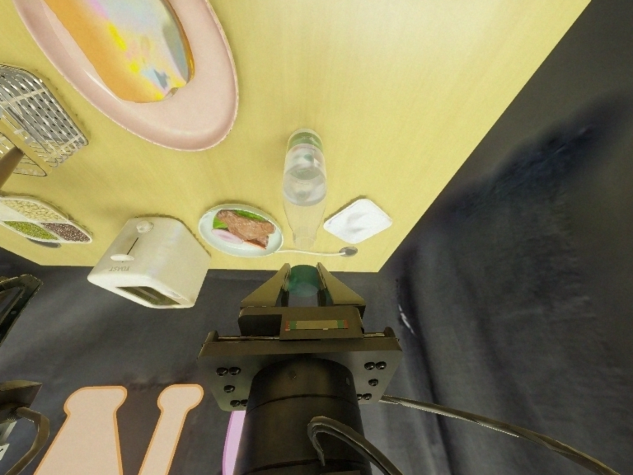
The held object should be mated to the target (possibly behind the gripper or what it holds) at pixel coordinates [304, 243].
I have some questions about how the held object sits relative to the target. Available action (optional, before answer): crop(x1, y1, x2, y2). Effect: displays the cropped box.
crop(250, 210, 350, 310)
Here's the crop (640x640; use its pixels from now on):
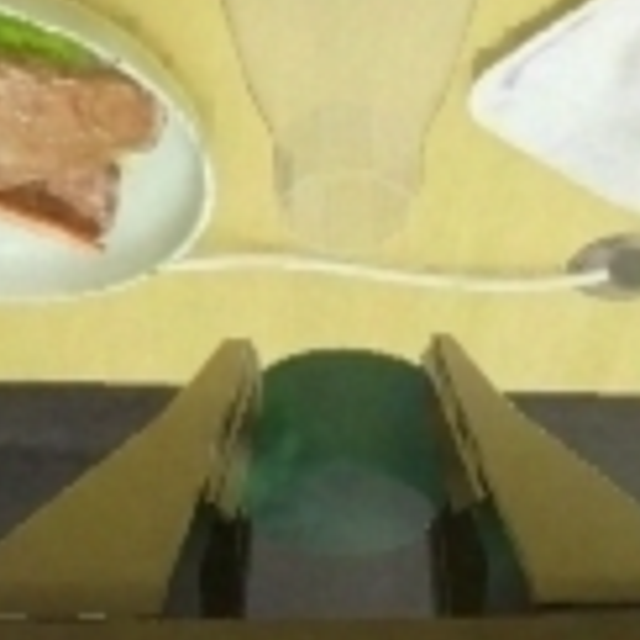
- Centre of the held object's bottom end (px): (344, 403)
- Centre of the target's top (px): (347, 213)
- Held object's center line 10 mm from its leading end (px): (342, 462)
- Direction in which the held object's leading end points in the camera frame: [-0.02, -0.75, 0.66]
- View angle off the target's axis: 55°
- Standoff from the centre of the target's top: 32.5 mm
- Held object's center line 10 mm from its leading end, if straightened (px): (343, 464)
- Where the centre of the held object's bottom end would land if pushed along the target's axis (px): (346, 231)
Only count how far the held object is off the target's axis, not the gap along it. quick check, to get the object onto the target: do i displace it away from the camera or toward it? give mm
toward the camera, 5.4 mm
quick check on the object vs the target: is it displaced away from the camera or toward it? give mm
away from the camera, 5.4 mm
